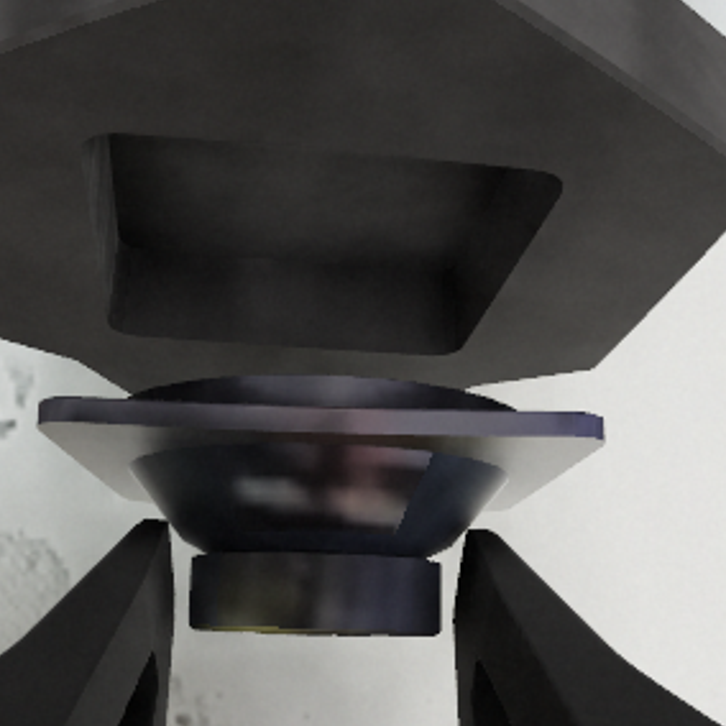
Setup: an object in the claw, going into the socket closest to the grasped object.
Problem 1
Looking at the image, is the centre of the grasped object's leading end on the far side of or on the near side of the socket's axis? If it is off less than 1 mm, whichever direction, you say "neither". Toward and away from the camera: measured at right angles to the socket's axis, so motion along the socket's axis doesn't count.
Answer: Near side
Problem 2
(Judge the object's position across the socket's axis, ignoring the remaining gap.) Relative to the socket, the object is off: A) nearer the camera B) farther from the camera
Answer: A
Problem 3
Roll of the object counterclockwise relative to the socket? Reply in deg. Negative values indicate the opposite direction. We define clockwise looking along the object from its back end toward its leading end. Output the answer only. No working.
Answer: 6
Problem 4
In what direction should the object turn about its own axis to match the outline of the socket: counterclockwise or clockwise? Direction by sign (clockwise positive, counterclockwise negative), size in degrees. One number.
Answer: 6
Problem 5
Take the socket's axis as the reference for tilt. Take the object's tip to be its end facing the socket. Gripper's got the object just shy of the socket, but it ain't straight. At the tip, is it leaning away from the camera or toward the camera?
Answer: Toward
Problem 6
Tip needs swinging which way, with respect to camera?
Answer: Away from the camera.
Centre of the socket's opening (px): (304, 266)
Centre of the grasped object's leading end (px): (319, 419)
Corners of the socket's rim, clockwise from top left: (77, 130), (574, 174), (456, 357), (109, 334)
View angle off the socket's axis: 63 degrees
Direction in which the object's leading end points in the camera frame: [0.02, -0.94, 0.35]
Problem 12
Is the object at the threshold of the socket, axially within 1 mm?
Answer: No
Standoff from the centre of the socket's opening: 2.24 cm
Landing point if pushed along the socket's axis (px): (323, 247)
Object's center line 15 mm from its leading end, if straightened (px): (317, 547)
